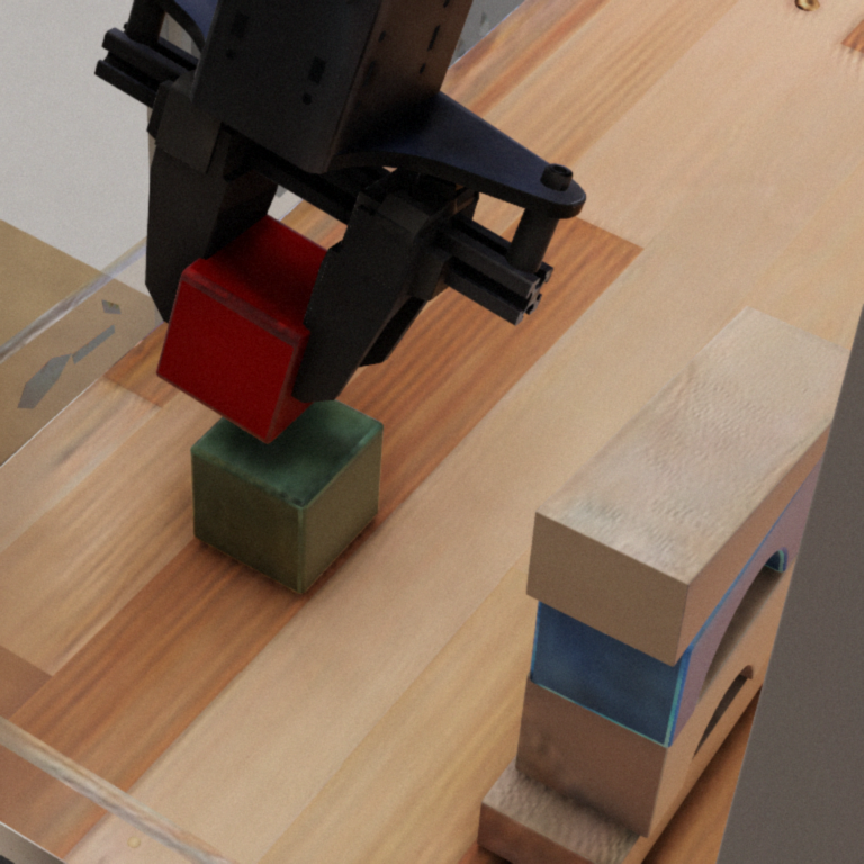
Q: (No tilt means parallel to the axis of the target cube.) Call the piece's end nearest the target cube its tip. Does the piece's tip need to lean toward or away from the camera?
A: It needs to lean away from the camera.
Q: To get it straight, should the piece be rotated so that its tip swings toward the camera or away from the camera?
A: Away from the camera
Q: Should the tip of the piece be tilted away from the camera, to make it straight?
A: Yes
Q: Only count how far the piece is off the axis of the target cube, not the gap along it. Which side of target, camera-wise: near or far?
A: Far.
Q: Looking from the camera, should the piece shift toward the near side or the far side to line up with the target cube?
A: Near side
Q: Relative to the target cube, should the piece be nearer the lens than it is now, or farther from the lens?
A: Nearer
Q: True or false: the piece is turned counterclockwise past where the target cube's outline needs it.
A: True
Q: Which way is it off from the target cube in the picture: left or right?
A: Left
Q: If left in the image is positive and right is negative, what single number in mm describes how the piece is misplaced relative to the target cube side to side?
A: +8.2 mm
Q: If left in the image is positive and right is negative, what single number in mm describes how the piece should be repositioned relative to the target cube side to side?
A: -8.2 mm
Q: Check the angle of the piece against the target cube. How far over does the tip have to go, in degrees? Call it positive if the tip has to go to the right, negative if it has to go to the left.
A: +12°
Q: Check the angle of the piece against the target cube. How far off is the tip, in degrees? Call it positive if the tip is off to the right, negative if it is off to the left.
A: -12°
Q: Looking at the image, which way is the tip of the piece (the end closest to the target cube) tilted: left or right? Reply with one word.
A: left
